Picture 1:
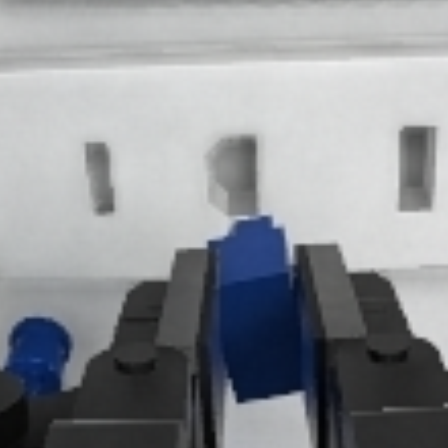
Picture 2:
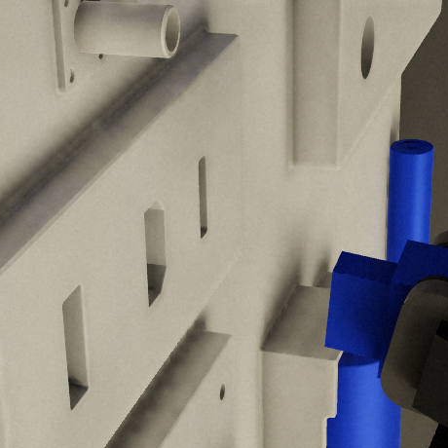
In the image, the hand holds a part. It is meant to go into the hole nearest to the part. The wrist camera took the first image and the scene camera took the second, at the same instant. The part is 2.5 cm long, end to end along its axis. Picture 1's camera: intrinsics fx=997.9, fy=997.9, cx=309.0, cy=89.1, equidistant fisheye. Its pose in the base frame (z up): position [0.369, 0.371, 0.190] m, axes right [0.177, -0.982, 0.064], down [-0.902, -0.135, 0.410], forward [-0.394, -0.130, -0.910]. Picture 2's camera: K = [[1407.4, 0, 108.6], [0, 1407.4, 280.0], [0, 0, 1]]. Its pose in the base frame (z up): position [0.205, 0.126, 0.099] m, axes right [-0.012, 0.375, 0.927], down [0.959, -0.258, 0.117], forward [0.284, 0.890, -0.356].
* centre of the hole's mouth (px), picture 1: (231, 178)
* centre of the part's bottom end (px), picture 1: (257, 262)
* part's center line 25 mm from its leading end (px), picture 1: (261, 339)
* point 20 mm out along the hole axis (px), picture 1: (231, 231)
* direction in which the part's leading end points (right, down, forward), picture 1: [-0.07, -0.30, 0.95]
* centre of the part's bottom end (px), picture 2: (334, 295)
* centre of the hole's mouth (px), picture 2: (156, 249)
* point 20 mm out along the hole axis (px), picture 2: (263, 261)
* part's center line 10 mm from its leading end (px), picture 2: (392, 309)
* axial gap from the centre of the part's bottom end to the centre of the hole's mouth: 34.0 mm
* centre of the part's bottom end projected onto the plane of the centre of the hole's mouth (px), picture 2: (148, 272)
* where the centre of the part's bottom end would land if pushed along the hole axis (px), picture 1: (254, 166)

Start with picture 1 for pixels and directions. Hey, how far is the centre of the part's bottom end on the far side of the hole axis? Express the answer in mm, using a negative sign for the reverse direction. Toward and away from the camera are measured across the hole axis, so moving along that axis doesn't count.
-2.7

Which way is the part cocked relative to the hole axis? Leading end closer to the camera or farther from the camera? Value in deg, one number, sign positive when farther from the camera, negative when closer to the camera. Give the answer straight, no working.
+7

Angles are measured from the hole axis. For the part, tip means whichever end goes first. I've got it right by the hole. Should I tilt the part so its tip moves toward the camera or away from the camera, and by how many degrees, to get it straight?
Tip toward the camera, 7°
